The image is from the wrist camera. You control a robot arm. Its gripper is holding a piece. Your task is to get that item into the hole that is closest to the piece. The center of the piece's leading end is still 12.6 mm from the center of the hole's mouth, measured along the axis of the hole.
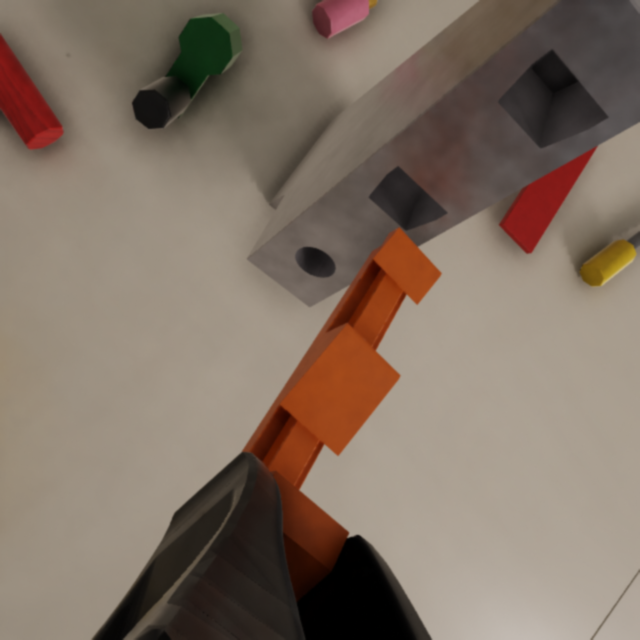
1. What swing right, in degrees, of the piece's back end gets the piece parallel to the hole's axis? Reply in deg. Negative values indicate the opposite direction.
+7

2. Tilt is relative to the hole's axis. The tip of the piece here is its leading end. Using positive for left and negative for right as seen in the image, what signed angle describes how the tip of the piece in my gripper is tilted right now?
-7°

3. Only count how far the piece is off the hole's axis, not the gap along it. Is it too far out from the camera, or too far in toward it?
Too far out from the camera, 11 mm.

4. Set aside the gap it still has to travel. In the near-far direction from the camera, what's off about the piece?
It's too far from the camera.

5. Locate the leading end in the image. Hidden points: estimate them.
(404, 259)

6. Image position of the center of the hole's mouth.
(404, 202)

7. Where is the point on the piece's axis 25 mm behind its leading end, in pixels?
(372, 313)

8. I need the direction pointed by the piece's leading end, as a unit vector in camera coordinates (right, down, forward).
[0.45, -0.68, 0.58]

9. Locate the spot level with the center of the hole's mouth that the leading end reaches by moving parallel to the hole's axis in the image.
(414, 232)

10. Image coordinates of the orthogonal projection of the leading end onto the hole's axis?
(393, 230)
